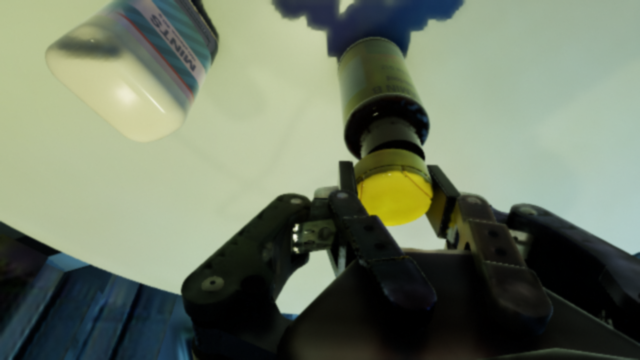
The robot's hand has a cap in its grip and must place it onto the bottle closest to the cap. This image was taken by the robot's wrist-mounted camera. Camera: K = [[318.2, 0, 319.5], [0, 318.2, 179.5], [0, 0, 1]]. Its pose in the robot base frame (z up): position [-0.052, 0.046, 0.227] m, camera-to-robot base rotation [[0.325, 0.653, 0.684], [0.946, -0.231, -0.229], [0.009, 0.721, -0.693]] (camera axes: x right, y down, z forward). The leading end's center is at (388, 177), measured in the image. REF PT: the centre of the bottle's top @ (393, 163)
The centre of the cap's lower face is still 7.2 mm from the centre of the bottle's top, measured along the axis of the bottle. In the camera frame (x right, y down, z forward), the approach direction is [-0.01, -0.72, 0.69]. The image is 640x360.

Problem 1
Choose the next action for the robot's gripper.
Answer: Swing the cap's rear end 3 deg right, pivoting on its leading end. Move the cap 4.2 mm right and 2.1 mm to the near side. Then slide it straight on.
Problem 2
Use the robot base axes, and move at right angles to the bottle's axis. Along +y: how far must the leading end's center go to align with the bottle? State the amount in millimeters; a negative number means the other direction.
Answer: 4.3
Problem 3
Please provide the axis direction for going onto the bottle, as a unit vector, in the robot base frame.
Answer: [0.00, 0.00, -1.00]
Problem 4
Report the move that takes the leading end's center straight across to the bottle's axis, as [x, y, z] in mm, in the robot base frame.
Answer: [-2.0, 4.3, 0.0]
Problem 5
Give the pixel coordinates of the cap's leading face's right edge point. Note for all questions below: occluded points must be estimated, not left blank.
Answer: (427, 170)
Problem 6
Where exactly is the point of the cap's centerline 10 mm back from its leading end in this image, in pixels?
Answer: (390, 192)
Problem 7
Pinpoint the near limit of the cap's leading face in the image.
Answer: (381, 149)
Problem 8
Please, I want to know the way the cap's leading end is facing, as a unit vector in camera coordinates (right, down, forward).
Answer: [0.05, -0.72, 0.69]
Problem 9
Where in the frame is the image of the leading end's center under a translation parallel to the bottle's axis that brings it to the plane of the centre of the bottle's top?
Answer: (386, 168)
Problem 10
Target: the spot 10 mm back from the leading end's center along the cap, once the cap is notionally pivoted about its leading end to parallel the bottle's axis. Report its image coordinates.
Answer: (391, 192)
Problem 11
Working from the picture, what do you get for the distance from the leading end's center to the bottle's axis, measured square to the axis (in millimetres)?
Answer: 4.7
